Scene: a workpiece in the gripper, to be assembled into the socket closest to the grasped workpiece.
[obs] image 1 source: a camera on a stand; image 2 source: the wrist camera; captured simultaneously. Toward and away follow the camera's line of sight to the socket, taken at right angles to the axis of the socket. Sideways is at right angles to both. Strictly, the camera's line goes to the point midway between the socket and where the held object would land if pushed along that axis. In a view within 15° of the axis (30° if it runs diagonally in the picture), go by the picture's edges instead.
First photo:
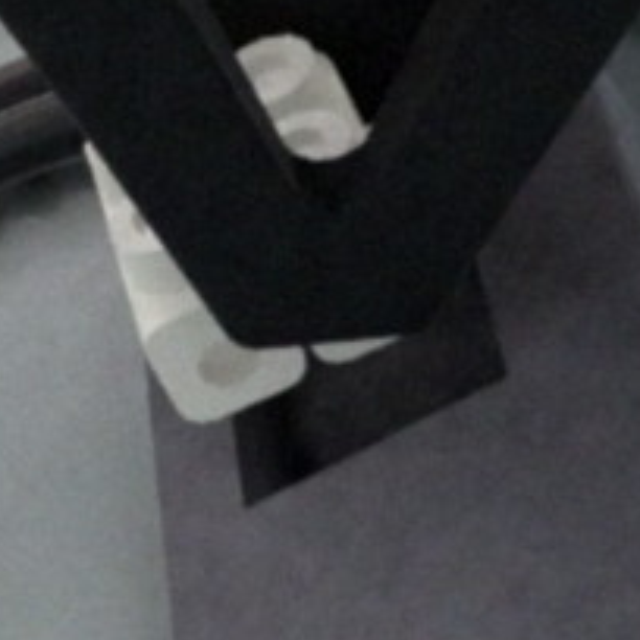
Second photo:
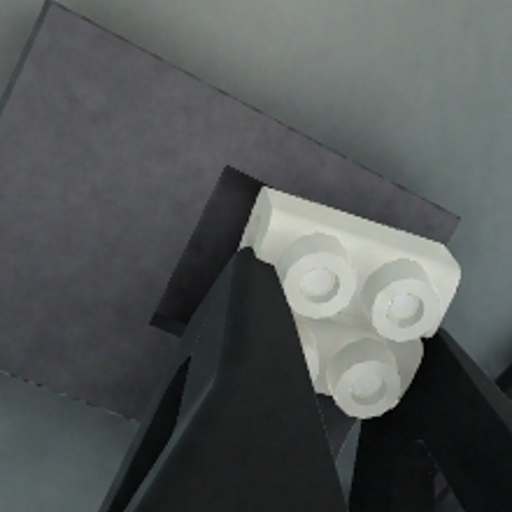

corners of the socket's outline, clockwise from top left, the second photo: [226, 163], [397, 249], [321, 396], [148, 324]
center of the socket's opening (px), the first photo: [346, 321]
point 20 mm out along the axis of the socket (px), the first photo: [198, 167]
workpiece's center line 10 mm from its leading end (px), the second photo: [337, 321]
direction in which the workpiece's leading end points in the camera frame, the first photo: [0.38, 0.67, 0.64]

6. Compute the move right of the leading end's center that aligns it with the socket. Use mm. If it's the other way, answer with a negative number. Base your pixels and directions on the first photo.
+1.1

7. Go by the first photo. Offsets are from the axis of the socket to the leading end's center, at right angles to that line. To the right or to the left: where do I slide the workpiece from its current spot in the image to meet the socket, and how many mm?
To the right, 1.1 mm
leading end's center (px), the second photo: [323, 283]

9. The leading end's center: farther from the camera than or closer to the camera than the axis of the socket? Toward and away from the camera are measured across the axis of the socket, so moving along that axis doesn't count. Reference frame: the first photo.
farther

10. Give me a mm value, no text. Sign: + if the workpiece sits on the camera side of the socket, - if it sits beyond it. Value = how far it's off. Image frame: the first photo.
-5.4
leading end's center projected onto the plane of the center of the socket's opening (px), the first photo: [304, 299]
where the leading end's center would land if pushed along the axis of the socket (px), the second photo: [317, 278]

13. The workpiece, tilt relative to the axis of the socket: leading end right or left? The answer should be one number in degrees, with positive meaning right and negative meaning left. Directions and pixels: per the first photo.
-13
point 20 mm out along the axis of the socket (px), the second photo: [309, 326]
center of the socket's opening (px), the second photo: [276, 285]

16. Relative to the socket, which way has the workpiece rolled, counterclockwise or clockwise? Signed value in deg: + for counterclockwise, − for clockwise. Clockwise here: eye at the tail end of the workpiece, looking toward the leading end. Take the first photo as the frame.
+8

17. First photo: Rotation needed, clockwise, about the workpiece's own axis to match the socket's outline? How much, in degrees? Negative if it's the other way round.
+8
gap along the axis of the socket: 3.4 mm
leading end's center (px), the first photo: [281, 275]

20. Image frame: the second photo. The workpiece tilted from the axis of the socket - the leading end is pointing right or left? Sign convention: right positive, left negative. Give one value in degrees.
+3

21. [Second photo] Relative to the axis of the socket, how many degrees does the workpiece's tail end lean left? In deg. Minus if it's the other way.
+3
